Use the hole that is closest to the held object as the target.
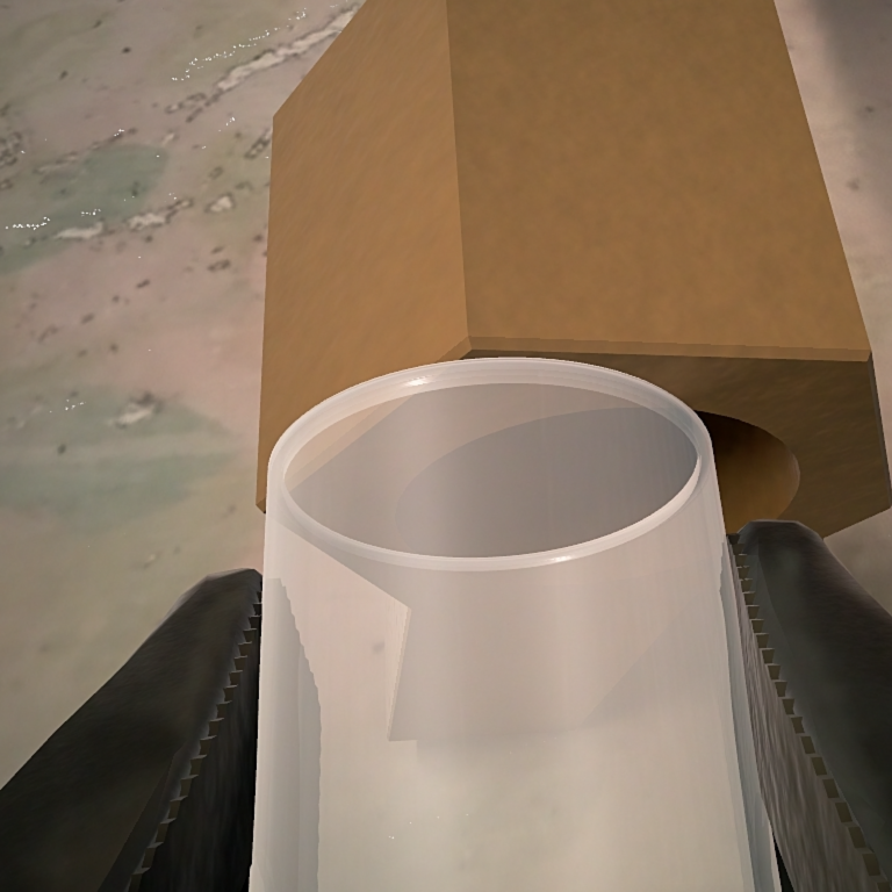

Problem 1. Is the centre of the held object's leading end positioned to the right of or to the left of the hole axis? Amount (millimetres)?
Left, 6.7 mm

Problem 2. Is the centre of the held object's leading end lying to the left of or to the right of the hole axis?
Left

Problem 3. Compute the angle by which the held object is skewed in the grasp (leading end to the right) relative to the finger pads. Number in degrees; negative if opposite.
-1

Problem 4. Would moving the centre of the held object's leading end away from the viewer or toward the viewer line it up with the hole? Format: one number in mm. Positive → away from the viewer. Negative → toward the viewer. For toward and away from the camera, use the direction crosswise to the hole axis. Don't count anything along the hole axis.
19.1

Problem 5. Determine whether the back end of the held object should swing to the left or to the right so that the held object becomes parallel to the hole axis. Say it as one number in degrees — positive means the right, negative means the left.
1

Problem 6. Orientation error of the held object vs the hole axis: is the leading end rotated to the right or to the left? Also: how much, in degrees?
Right, 1°

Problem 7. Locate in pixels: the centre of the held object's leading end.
(495, 476)

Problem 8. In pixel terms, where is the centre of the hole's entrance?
(599, 510)

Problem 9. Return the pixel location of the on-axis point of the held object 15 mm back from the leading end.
(509, 732)

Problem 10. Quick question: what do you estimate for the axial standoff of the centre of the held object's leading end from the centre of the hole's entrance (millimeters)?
5.9 mm

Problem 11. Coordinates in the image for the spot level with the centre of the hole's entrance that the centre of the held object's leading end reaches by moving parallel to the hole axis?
(489, 391)

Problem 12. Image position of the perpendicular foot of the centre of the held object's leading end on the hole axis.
(608, 580)

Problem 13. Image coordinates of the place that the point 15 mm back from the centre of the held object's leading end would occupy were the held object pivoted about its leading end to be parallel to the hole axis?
(514, 732)
